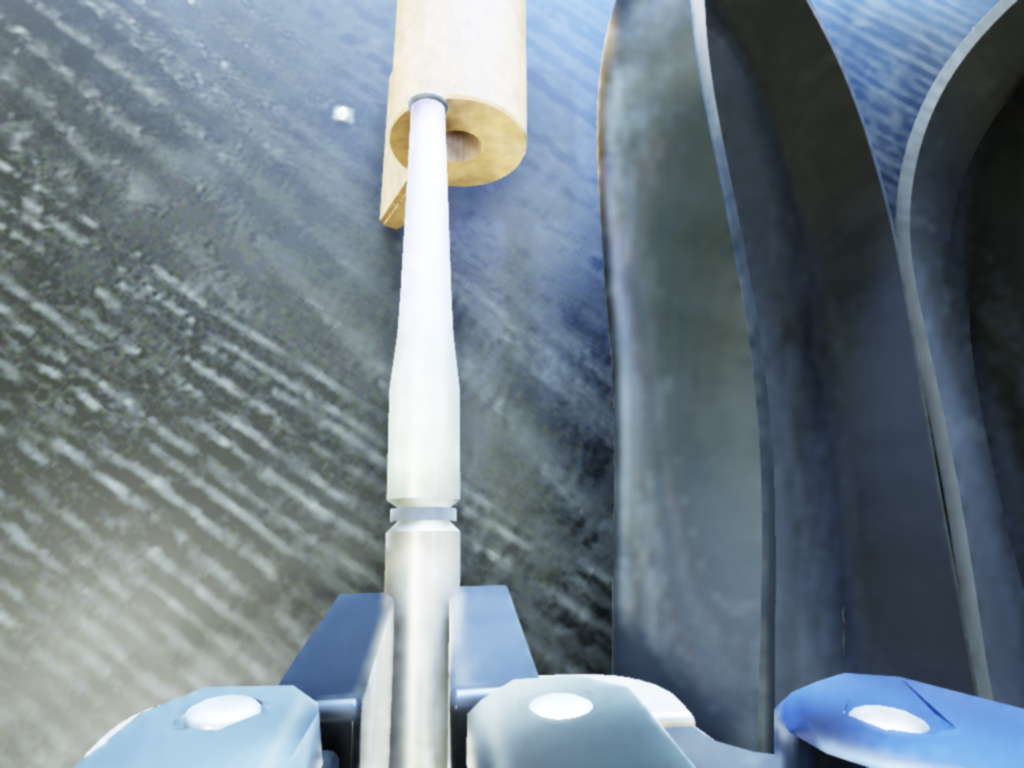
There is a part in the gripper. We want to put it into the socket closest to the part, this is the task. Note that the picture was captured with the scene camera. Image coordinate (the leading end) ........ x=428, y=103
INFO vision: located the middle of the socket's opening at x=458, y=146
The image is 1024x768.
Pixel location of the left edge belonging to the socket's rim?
x=433, y=144
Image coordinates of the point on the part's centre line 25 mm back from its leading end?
x=426, y=258
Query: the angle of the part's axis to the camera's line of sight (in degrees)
54
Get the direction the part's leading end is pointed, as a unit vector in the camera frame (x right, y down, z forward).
[-0.02, -0.97, 0.24]
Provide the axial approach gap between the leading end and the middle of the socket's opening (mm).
1.2
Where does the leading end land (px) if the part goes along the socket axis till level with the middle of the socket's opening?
x=428, y=97
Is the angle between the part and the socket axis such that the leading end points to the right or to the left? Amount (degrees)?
1° left
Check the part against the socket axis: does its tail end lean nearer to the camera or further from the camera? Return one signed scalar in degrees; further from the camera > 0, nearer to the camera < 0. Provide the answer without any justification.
4
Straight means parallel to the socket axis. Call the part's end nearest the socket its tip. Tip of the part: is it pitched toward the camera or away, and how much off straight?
Toward, 4°
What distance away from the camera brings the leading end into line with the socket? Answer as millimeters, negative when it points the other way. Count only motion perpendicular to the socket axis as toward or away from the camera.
11.1
